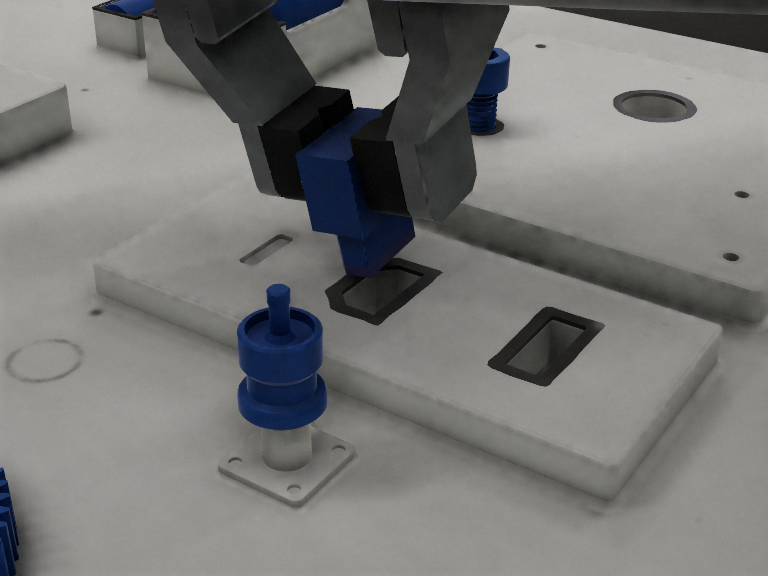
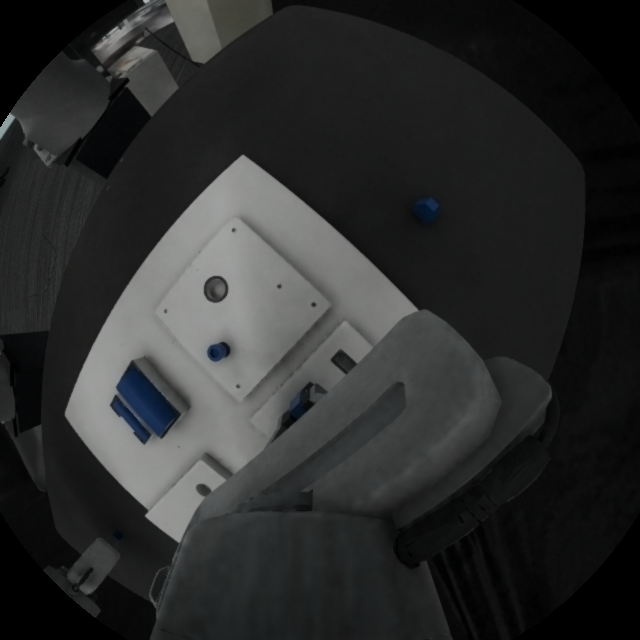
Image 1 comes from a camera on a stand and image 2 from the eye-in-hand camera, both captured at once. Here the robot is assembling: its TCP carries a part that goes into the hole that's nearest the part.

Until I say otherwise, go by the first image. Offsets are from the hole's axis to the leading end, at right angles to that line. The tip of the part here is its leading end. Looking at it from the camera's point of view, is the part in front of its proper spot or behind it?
behind

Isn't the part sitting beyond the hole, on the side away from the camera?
Yes

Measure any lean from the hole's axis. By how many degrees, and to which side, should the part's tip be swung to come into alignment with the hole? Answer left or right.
11 degrees, left

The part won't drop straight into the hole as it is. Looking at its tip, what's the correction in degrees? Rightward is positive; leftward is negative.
-11°

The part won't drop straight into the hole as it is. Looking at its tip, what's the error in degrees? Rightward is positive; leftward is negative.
+11°
